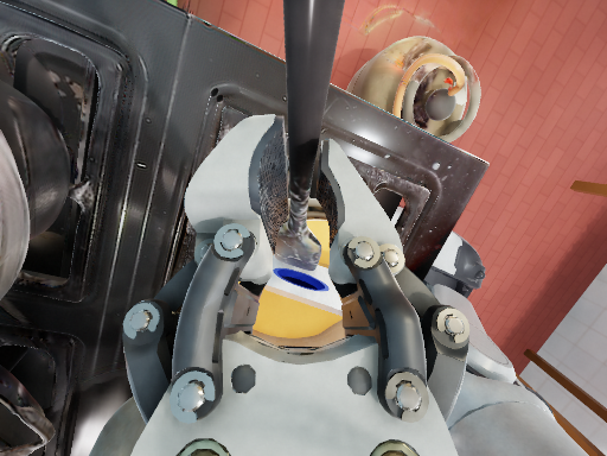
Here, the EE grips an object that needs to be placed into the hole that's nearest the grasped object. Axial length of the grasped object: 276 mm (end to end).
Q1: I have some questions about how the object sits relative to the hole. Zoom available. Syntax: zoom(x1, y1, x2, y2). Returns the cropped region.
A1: zoom(190, 160, 380, 350)
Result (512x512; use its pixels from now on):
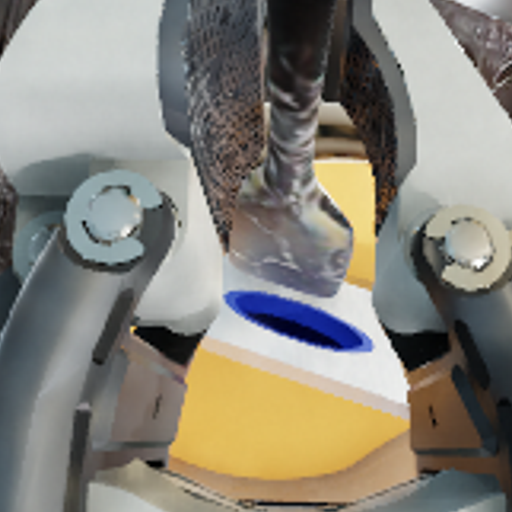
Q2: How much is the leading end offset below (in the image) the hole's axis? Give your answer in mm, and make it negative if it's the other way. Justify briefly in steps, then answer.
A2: Leading end at (281,286), hole at (298,321)
Gap along the axis ≈ 1.8 mm
Pushed straight in, it lands at (281,287)
Its miss has a component of 34.1 px toward the top of the picture
Scale that way ≈ 3.03 px/mm
Offset = 34.1 / 3.03 = 11.3 mm
So: -11.3
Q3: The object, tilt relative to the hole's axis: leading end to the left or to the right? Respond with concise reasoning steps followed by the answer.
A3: Leading end at (281,286)
50 mm back along its center line: (286,217)
If it were straight, that would be at (292,249)
The difference has a component of 6.0 px to the left
At about 3.76 px/mm, that's 6.0 / 3.76 = 1.6 mm
Its rear end leans asin(1.6 / 50) = 2° that way, so its leading end points to the right
So: Right
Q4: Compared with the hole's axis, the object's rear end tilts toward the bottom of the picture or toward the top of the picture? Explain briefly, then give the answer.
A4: Leading end at (281,286)
50 mm back along its center line: (286,217)
If it were straight, that would be at (292,249)
The difference has a component of 32.5 px toward the top of the picture
At about 3.66 px/mm, that's 32.5 / 3.66 = 8.9 mm
Its rear end leans asin(8.9 / 50) = 10° that way, so its leading end points toward the bottom of the picture
So: Up
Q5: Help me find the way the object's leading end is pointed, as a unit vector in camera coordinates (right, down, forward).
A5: [-0.06, 0.50, 0.86]
